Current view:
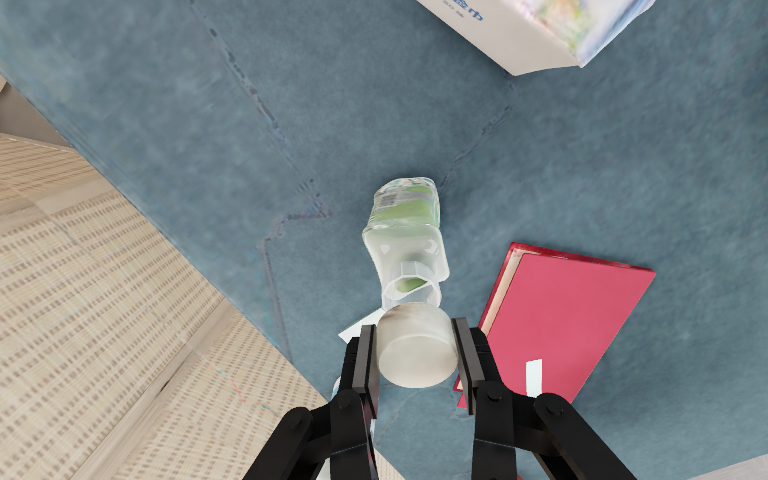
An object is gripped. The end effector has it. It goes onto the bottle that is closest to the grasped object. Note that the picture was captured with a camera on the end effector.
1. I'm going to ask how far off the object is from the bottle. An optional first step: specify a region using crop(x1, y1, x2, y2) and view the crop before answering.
crop(360, 250, 490, 380)
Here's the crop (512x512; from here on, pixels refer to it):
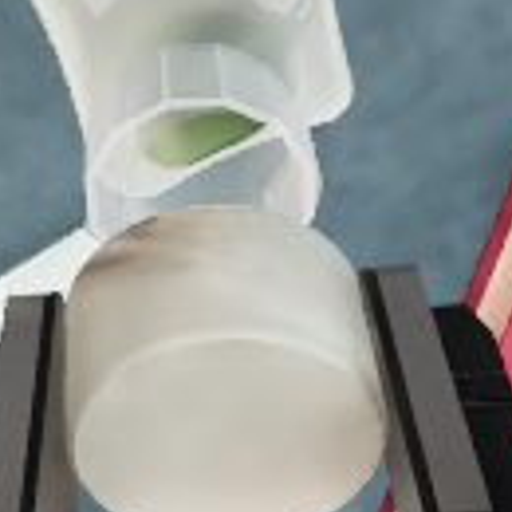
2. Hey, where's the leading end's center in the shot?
[212, 318]
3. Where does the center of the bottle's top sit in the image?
[200, 196]
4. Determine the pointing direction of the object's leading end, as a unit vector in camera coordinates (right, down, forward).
[0.00, -0.50, 0.86]
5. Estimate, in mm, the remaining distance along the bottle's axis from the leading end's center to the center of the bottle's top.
17.9 mm
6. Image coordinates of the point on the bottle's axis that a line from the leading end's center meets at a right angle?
[209, 277]
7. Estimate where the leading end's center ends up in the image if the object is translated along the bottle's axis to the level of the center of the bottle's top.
[203, 234]
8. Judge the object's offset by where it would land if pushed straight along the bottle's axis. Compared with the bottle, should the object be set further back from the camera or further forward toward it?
Further forward
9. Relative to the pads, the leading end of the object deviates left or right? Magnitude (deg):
Left, 2.2 deg
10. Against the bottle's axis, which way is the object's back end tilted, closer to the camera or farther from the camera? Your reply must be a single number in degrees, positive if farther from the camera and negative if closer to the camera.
+6.6
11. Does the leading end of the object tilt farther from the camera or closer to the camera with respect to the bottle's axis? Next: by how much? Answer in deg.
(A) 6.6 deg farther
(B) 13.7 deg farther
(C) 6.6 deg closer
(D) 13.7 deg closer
C
